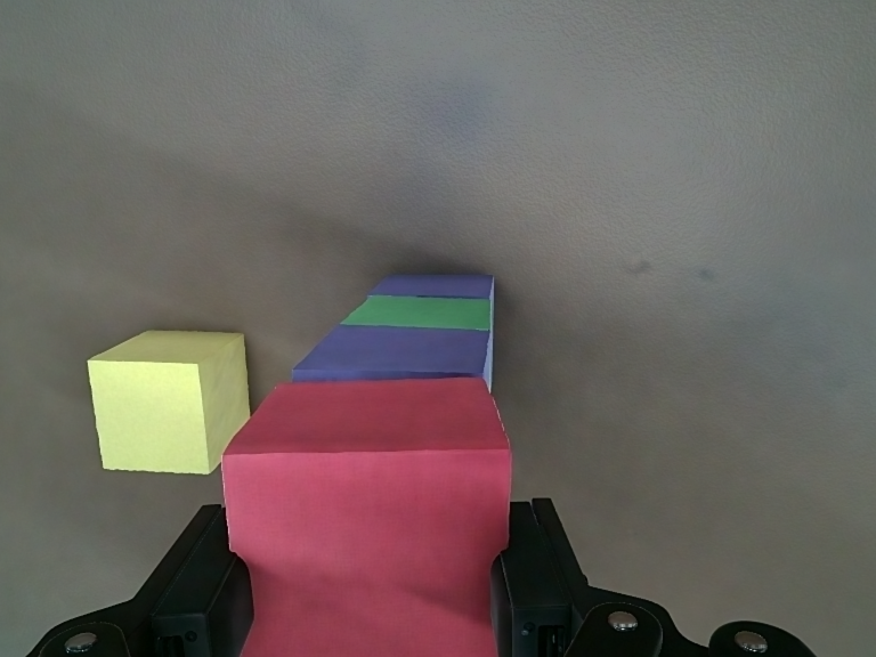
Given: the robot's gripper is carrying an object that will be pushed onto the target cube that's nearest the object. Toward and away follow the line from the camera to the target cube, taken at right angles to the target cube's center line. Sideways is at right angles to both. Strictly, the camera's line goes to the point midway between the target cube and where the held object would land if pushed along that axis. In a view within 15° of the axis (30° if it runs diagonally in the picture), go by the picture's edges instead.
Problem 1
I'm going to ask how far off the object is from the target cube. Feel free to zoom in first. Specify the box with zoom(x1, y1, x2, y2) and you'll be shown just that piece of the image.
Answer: zoom(260, 237, 680, 657)
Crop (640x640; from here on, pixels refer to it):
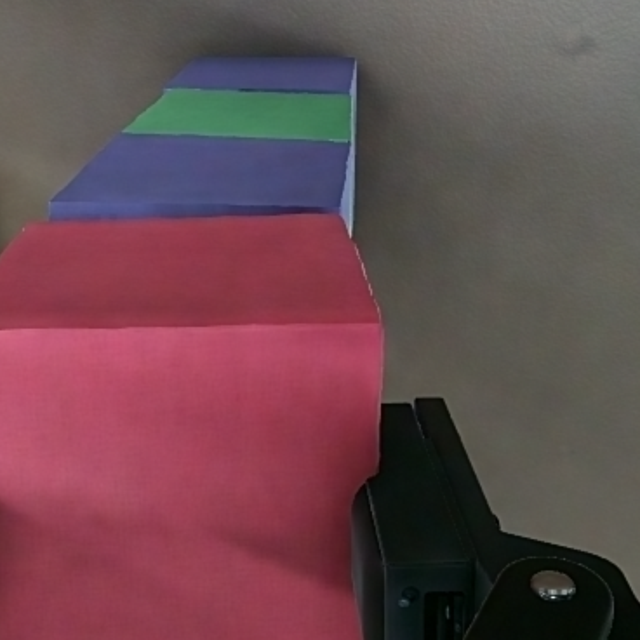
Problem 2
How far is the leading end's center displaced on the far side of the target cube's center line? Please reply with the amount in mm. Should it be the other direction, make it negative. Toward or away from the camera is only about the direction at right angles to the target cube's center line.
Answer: 0.1
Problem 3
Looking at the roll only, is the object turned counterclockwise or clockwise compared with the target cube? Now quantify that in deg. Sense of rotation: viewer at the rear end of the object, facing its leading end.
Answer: counterclockwise, 1°
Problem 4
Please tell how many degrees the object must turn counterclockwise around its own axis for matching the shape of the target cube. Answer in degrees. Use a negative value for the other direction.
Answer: -1
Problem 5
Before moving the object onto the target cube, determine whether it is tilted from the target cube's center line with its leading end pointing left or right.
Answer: left
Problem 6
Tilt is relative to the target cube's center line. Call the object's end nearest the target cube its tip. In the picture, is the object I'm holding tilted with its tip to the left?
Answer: Yes
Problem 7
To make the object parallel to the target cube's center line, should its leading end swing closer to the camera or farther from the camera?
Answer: closer
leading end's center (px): [188, 363]
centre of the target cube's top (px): [194, 344]
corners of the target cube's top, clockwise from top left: [44, 197], [343, 206], [338, 484], [61, 469]
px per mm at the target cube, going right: 4.9
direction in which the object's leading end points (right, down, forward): [-0.04, -0.18, 0.98]
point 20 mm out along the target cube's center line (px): [175, 392]
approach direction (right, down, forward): [0.10, -0.25, 0.96]
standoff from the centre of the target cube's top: 8.1 mm
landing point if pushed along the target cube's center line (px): [195, 345]
